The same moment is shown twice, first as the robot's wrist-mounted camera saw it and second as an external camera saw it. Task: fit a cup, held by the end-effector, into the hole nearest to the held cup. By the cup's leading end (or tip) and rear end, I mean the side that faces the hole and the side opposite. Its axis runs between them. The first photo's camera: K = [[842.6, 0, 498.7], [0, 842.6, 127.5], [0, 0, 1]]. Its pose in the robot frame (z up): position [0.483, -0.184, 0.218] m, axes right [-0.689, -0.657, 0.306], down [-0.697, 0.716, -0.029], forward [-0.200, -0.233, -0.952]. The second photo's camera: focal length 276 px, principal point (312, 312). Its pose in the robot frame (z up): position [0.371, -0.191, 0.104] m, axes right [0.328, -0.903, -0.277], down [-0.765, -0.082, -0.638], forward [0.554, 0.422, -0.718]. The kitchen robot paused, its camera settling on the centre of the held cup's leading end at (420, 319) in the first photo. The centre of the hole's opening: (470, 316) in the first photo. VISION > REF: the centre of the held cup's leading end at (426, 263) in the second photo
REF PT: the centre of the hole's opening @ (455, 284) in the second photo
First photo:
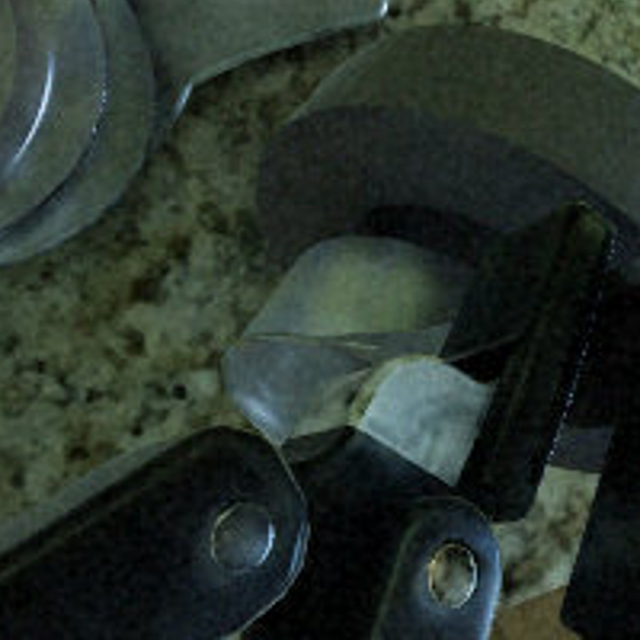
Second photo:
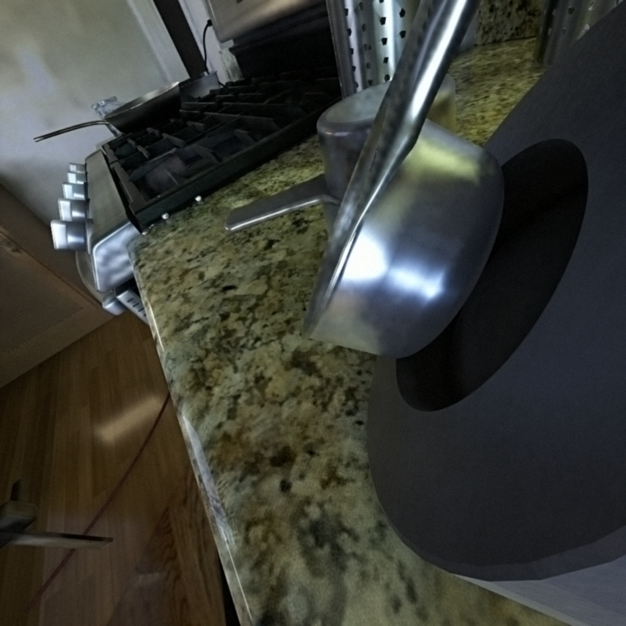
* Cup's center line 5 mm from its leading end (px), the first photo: (410, 339)
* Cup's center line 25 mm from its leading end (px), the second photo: (339, 232)
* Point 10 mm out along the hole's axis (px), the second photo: (416, 269)
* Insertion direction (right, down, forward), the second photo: [0.93, 0.37, -0.03]
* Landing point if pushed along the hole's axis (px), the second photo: (448, 272)
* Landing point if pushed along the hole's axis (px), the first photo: (435, 296)
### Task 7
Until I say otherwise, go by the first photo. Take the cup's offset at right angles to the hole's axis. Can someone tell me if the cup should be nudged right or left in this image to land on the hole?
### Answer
It should be nudged right.
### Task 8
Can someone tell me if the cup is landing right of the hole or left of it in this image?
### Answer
It's landing left of it.
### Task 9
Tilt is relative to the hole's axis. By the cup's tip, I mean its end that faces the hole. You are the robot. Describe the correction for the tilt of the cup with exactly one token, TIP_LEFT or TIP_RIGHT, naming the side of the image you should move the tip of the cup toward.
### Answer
TIP_RIGHT
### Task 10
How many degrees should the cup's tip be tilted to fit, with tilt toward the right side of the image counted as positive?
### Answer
7°
